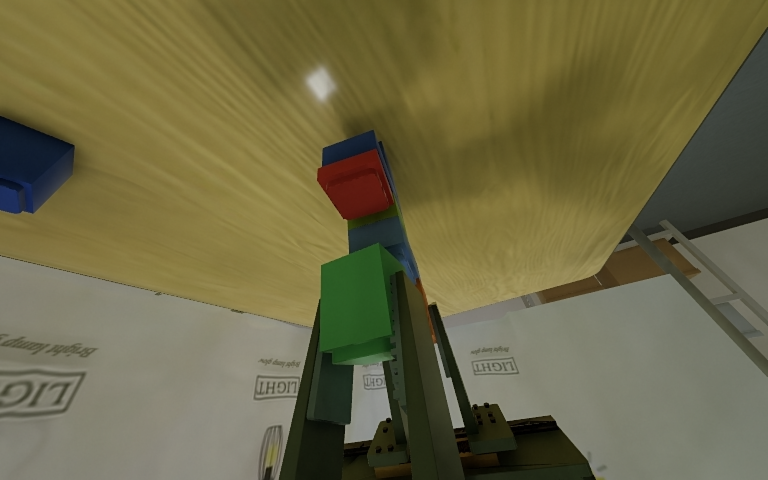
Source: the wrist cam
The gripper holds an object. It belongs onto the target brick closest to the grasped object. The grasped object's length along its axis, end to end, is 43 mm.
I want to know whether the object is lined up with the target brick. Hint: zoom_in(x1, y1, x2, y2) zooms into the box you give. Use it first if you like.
zoom_in(230, 50, 550, 370)
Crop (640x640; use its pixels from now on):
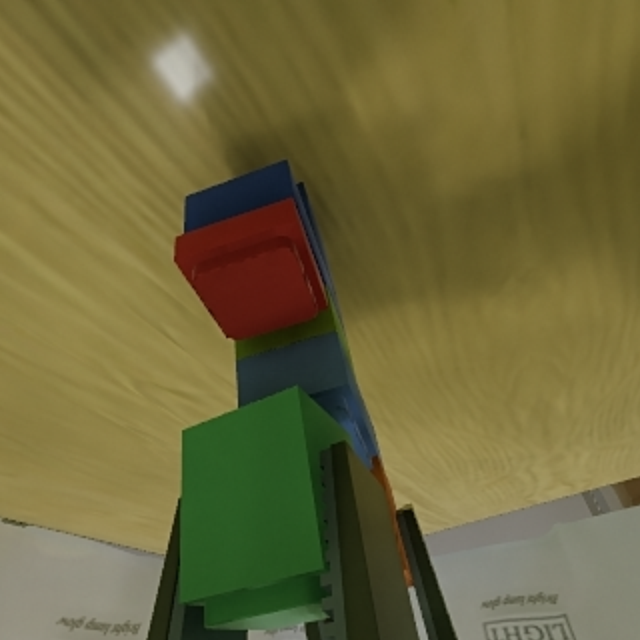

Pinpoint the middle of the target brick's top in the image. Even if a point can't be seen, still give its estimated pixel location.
(259, 299)

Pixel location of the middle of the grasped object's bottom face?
(271, 432)

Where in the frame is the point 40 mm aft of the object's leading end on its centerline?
(288, 601)

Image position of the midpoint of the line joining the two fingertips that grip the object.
(282, 497)

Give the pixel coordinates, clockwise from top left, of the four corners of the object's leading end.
(181, 429), (297, 384), (351, 434), (252, 468)

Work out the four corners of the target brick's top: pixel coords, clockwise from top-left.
(186, 278), (292, 244), (321, 317), (232, 344)

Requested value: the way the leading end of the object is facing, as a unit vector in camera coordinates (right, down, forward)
[-0.13, -0.83, 0.54]

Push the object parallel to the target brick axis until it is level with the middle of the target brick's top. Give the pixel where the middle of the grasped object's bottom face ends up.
(263, 345)

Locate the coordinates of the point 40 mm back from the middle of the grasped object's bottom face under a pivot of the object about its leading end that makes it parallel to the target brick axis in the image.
(287, 600)

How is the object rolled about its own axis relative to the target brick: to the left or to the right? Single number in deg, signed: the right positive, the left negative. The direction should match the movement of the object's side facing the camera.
-11

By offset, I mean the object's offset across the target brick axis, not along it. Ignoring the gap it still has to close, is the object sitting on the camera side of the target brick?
No

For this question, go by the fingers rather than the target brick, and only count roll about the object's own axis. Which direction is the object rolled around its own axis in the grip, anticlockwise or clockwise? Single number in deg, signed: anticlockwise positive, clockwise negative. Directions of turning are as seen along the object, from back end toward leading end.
0

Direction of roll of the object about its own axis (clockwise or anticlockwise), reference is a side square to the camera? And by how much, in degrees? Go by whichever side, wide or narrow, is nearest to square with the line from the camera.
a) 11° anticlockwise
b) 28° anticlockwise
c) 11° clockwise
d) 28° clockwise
b

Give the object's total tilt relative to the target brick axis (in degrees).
2°
